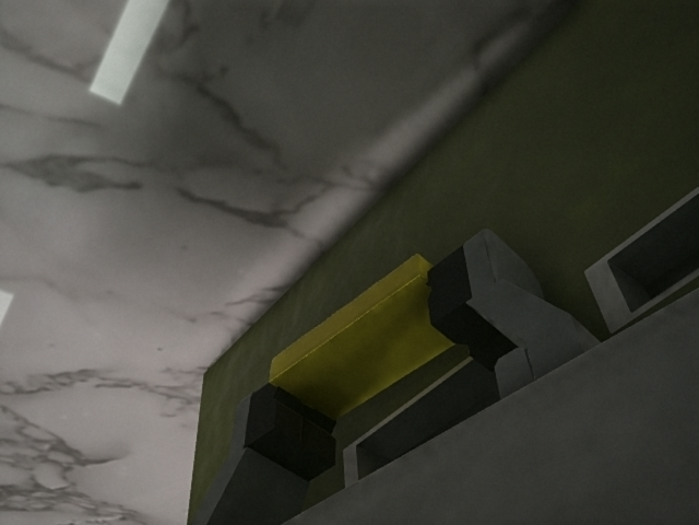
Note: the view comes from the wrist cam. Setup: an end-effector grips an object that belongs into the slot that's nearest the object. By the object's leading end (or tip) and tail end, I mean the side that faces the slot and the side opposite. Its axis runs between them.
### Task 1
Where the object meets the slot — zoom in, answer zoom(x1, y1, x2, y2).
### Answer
zoom(230, 115, 640, 525)
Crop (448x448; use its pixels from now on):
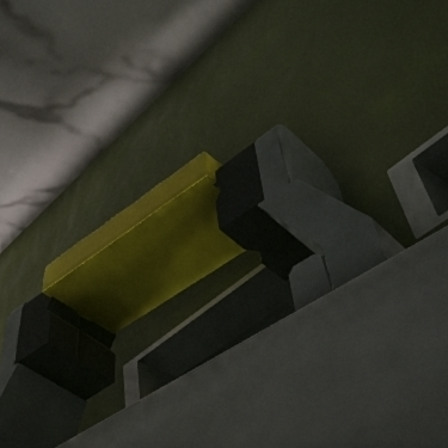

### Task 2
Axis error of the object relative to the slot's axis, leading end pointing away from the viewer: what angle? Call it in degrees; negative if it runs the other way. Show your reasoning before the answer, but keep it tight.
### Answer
Leading end at [187, 273]
10 mm back along its center line: [153, 248]
If it were straight, that would be at [149, 255]
The difference has a component of 0.8 px toward the viewer
At about 2.76 px/mm, that's 0.8 / 2.76 = 0.3 mm
Its tail end leans asin(0.3 / 10) = 2° that way, so its leading end points away from the viewer
=> 2

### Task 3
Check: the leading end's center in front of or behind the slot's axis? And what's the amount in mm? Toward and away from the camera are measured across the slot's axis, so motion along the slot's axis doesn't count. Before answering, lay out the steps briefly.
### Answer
Leading end at [187, 273], slot at [219, 331]
Gap along the axis ≈ 6.1 mm
Pushed straight in, it lands at [210, 284]
Its miss has a component of 27.0 px away from the viewer
Scale that way ≈ 3.16 px/mm
Offset = 27.0 / 3.16 = 8.5 mm
=> 8.5 mm behind
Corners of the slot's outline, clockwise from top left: [137, 361], [307, 235], [324, 293], [141, 417]
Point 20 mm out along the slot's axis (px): [138, 295]
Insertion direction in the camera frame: [0.78, 0.42, 0.46]
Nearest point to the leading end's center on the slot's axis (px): [196, 320]
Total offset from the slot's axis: 11.4 mm
